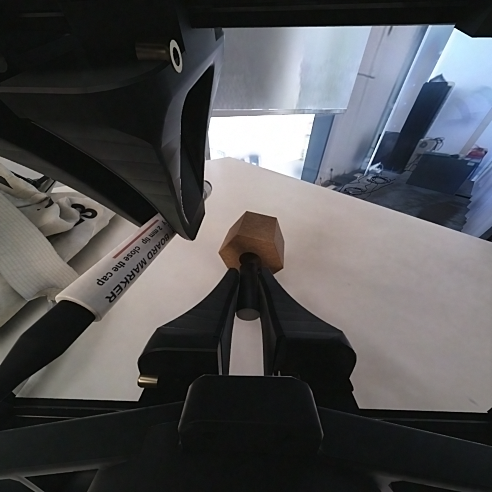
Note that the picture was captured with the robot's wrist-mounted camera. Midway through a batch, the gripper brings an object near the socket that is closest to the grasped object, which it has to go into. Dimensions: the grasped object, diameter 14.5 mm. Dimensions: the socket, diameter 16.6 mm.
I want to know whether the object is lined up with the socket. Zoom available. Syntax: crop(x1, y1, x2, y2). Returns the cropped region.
crop(200, 230, 300, 330)
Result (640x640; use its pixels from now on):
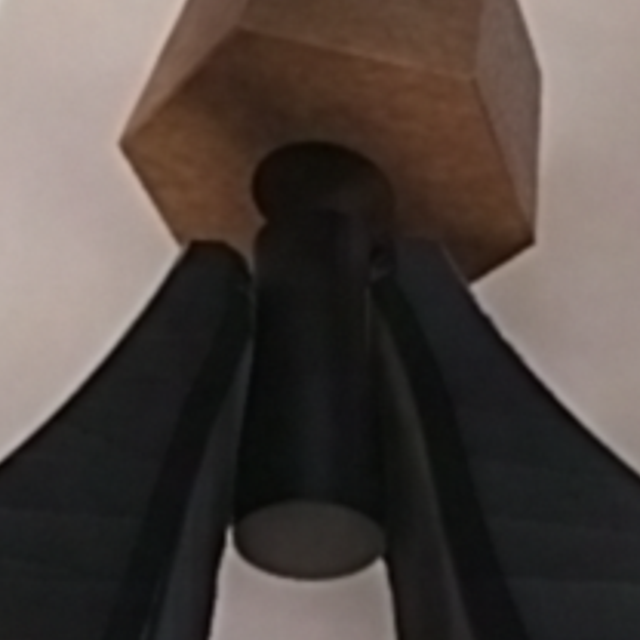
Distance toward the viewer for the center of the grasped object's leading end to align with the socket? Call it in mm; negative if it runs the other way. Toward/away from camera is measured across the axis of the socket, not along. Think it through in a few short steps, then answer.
Leading end at (315, 250), socket at (323, 197)
Gap along the axis ≈ 3.1 mm
Pushed straight in, it lands at (320, 231)
Its miss has a component of 33.6 px away from the viewer
Scale that way ≈ 6.16 px/mm
Offset = 33.6 / 6.16 = 5.5 mm
Final answer: +5.5
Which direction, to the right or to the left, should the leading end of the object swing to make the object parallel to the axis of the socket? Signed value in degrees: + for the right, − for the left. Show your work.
Leading end at (315, 250)
30 mm back along its center line: (310, 488)
If it were straight, that would be at (258, 482)
The difference has a component of 51.6 px to the right
At about 10.74 px/mm, that's 51.6 / 10.74 = 4.8 mm
Its tail end leans asin(4.8 / 30) = 9° that way, so its leading end points to the left
Final answer: +9
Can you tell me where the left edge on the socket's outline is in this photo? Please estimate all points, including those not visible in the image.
(251, 179)
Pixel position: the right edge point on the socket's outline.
(395, 215)
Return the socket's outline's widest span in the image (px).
148 px
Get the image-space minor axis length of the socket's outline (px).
105 px
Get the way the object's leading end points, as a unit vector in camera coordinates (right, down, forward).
[0.03, -0.64, 0.77]
